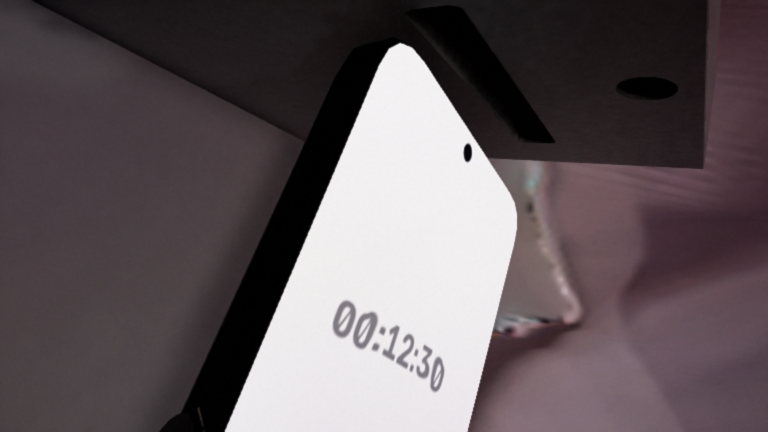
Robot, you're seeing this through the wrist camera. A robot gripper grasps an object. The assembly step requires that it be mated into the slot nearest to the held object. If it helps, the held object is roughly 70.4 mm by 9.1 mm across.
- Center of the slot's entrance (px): [496, 92]
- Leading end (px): [456, 132]
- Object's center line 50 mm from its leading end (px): [388, 340]
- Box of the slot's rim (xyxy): [401, 3, 556, 143]
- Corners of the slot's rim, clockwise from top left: [401, 10], [459, 3], [556, 143], [518, 142]
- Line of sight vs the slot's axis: 68°
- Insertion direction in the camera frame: [0.20, -0.97, 0.12]
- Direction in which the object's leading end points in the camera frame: [0.32, -0.87, 0.38]
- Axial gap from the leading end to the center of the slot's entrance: 11 mm
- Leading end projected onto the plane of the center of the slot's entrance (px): [465, 85]
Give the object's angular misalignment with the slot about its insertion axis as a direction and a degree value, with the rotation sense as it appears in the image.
anticlockwise 6 deg
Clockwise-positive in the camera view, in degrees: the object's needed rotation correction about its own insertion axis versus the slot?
6°
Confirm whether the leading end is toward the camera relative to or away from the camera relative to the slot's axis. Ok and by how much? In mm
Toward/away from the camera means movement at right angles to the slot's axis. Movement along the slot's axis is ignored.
Toward, 1 mm
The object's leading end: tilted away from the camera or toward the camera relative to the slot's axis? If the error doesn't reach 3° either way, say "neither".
Away
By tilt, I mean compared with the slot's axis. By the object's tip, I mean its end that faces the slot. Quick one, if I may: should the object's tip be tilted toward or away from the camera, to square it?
Toward
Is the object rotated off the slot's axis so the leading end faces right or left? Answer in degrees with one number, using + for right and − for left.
+6
